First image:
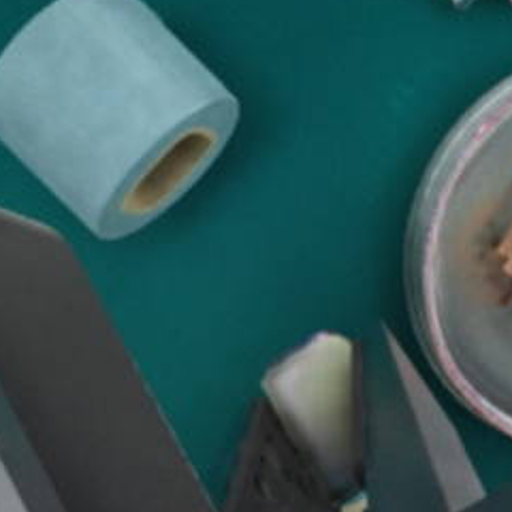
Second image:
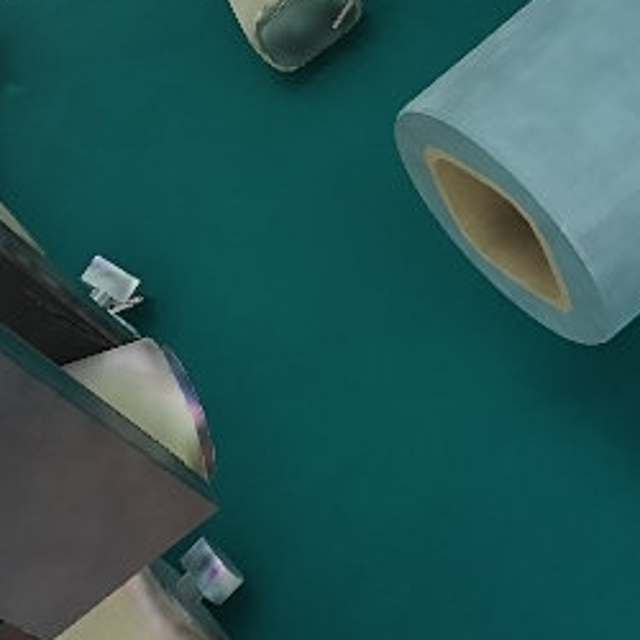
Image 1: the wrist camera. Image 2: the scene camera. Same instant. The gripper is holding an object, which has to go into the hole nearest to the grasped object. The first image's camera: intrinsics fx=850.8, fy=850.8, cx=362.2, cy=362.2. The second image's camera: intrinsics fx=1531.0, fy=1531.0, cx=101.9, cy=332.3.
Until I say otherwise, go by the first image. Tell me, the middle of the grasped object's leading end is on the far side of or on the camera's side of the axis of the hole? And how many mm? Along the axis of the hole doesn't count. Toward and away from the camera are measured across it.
2.2 mm to the camera's side
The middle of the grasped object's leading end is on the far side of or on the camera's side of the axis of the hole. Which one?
camera's side
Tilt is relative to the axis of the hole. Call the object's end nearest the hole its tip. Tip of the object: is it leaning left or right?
Right.
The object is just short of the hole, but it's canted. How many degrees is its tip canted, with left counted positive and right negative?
-14°
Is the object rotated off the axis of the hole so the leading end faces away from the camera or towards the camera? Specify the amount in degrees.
14° away
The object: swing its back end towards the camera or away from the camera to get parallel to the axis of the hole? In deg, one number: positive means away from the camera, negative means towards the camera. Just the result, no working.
14
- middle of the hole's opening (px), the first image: (170, 171)
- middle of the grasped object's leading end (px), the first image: (301, 352)
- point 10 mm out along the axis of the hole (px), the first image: (212, 213)
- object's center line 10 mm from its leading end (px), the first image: (331, 403)
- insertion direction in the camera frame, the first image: [-0.71, -0.71, -0.03]
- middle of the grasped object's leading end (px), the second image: (193, 410)
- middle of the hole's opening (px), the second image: (497, 229)
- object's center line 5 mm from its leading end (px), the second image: (149, 426)
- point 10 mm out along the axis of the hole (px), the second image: (426, 289)
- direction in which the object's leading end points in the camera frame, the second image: [0.94, -0.34, 0.09]
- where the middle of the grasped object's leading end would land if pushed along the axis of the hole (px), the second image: (456, 188)
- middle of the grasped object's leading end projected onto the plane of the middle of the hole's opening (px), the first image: (142, 193)
